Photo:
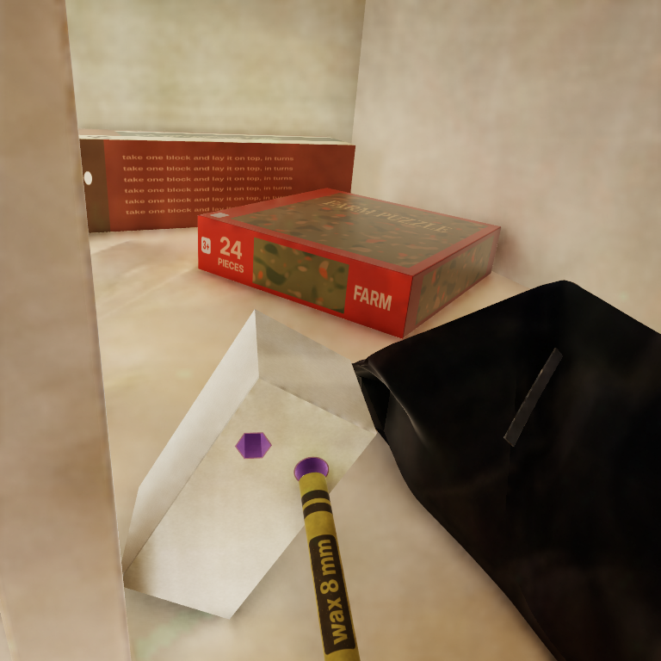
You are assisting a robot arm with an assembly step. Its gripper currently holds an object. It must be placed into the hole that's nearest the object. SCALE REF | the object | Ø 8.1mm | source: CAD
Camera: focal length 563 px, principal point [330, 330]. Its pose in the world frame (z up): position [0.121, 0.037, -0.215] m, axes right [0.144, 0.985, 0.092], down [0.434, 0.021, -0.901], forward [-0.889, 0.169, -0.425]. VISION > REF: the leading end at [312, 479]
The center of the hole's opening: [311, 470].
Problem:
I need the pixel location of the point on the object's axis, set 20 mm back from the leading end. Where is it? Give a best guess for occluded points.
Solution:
[322, 543]

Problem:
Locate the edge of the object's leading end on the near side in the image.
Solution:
[310, 471]

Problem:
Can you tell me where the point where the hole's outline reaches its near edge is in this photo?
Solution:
[309, 458]

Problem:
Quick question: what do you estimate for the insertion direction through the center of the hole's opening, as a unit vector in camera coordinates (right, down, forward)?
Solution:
[-0.14, -0.43, 0.89]

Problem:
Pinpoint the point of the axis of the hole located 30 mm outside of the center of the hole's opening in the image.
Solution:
[325, 549]

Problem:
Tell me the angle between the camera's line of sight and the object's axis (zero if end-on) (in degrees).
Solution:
56

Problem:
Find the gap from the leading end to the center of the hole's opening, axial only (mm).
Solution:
3.9

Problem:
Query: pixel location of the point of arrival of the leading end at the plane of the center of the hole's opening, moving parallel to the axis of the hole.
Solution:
[310, 471]

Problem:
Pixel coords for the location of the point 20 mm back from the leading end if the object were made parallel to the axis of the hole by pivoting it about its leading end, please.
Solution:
[321, 531]

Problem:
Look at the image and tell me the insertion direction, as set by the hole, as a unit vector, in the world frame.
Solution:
[-1.00, 0.00, 0.00]

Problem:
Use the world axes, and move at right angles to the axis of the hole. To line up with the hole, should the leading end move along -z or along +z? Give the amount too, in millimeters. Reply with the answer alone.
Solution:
0.1 mm +z

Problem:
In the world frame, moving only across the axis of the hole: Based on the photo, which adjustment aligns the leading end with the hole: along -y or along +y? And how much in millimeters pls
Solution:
0.2 mm +y

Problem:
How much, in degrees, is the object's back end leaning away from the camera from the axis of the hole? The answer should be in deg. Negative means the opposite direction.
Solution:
15

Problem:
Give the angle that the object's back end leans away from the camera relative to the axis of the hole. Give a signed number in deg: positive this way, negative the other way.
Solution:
15
